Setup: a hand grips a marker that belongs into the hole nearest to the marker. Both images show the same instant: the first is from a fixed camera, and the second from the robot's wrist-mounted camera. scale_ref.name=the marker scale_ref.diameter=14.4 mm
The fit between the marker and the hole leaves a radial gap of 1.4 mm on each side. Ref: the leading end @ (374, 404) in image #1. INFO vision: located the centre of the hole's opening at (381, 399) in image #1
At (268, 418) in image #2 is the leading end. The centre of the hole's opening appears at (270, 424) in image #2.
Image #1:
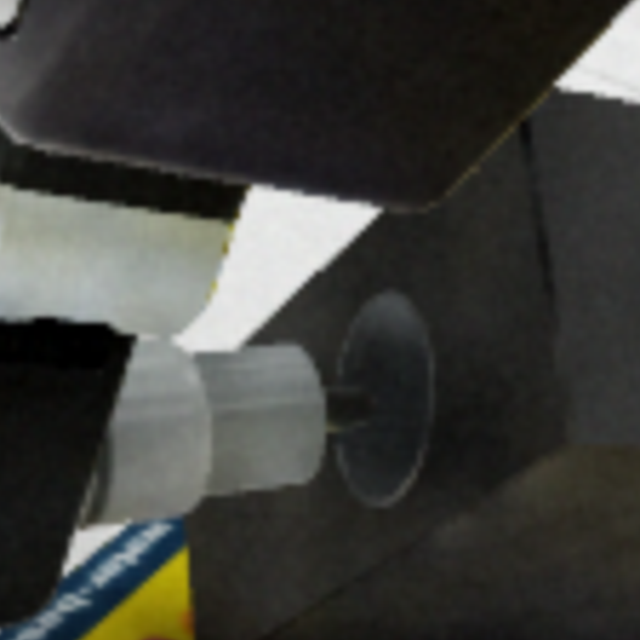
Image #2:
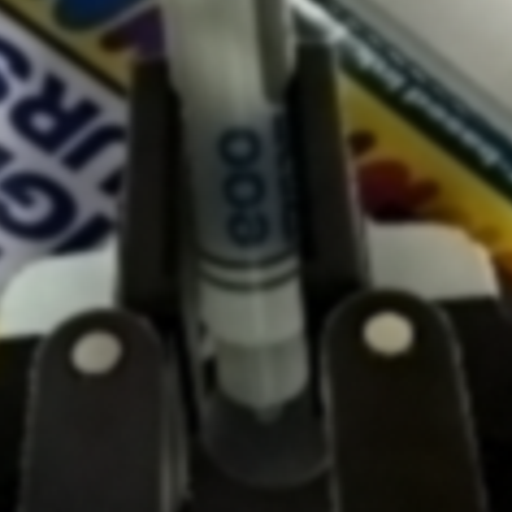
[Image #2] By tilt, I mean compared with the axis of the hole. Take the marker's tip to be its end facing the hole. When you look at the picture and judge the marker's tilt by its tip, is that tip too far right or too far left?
The tip is too far right.

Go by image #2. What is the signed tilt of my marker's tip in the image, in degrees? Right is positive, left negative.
6°

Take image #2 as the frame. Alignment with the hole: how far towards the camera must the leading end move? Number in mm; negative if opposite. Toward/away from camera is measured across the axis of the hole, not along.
0.4

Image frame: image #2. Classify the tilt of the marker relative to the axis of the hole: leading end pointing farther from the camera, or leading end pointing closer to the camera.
Closer

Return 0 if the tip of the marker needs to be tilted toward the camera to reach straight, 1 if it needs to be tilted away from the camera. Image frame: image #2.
1
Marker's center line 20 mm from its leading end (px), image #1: (158, 428)
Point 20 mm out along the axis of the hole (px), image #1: (163, 384)
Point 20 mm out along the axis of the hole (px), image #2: (275, 317)
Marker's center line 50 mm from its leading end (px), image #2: (234, 91)
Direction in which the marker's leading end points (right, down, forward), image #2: [0.10, 0.91, 0.40]
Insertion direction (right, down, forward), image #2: [0.00, 0.86, 0.52]
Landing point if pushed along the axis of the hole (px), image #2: (268, 422)
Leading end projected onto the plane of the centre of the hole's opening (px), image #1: (381, 405)

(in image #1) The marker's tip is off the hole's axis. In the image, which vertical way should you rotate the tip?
Down

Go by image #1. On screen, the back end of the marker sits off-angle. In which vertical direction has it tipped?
Down
